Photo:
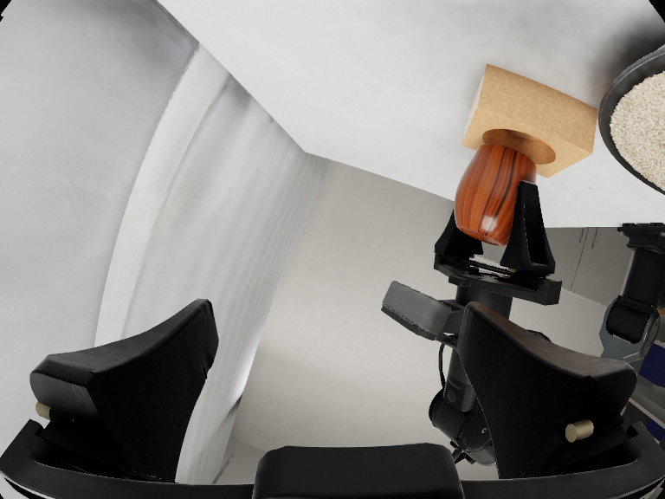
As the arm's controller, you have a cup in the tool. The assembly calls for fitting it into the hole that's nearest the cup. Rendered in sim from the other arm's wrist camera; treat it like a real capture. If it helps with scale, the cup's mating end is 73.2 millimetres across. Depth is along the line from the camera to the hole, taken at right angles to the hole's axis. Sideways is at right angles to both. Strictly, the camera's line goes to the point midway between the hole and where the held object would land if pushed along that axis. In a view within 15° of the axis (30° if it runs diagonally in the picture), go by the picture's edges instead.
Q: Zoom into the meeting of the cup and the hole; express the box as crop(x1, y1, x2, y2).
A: crop(420, 70, 600, 250)
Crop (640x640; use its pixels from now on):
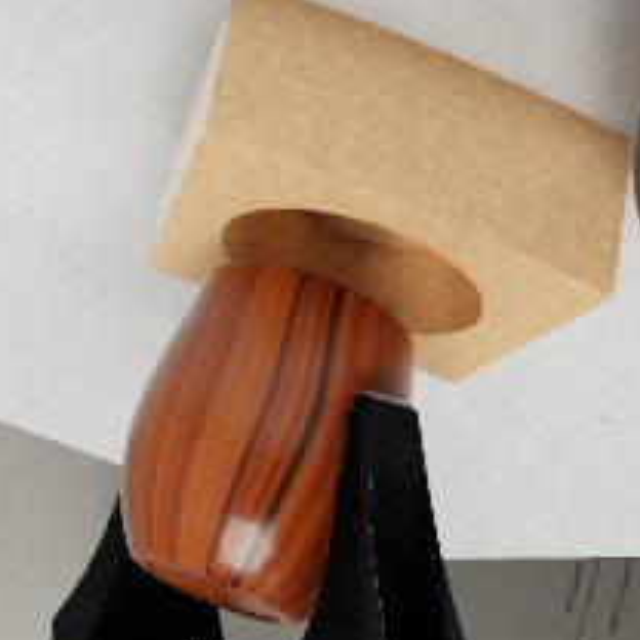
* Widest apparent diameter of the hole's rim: 274 px
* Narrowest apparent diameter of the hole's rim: 101 px
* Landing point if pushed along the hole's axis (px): (318, 284)
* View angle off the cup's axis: 68°
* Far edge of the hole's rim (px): (339, 319)
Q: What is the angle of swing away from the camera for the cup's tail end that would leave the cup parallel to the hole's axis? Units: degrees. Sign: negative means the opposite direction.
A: 4
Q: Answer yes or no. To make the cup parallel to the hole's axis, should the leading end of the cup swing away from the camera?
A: No
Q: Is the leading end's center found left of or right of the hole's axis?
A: Left
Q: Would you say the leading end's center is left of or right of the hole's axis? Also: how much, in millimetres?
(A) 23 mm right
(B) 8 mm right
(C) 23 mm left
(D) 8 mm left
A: D
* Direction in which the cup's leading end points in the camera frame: [0.39, -0.92, -0.06]
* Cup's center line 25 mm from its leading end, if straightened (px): (288, 402)
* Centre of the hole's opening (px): (351, 275)
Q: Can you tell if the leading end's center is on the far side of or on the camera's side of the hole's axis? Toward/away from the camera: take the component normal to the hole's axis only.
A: Far side
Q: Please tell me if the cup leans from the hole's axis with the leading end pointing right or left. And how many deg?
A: Right, 3°
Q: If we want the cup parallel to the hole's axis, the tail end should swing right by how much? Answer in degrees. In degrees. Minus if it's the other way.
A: 3
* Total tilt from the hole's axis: 5°
